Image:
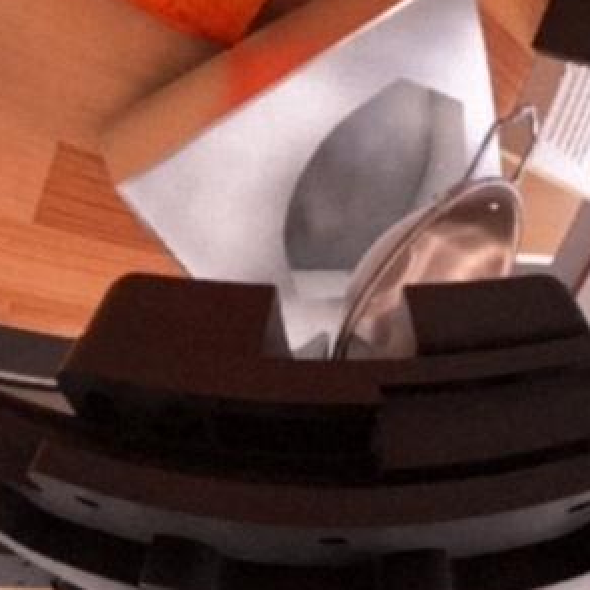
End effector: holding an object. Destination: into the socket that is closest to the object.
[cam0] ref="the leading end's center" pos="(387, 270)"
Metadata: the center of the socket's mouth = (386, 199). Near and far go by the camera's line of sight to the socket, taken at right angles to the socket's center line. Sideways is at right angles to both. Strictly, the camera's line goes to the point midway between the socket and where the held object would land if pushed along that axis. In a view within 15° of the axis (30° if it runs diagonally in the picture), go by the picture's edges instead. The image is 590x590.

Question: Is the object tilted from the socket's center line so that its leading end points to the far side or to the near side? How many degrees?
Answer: Near side, 1°

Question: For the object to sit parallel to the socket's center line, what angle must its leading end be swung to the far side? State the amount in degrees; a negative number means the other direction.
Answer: 1

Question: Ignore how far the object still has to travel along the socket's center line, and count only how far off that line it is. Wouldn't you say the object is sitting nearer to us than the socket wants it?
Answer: No

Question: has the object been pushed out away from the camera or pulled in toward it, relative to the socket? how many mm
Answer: pushed out away from the camera, 24 mm

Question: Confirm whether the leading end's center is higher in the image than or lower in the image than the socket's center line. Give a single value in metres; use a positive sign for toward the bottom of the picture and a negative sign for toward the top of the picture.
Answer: 0.022

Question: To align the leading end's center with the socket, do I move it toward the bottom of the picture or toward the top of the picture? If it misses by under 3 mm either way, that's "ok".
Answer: Up

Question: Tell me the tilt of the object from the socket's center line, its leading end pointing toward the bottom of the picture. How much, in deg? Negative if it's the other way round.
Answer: 4

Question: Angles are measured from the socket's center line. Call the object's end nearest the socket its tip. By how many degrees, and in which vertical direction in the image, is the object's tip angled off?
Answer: 4° down

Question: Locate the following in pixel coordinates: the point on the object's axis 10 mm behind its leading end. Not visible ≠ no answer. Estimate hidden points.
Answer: (405, 282)

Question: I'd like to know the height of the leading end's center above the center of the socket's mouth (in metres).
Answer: 0.004 m

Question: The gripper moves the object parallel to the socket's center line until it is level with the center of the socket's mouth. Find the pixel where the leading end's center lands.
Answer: (380, 265)

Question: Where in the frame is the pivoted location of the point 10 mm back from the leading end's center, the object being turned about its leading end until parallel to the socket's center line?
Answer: (403, 283)

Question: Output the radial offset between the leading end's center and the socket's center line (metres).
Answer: 0.032 m
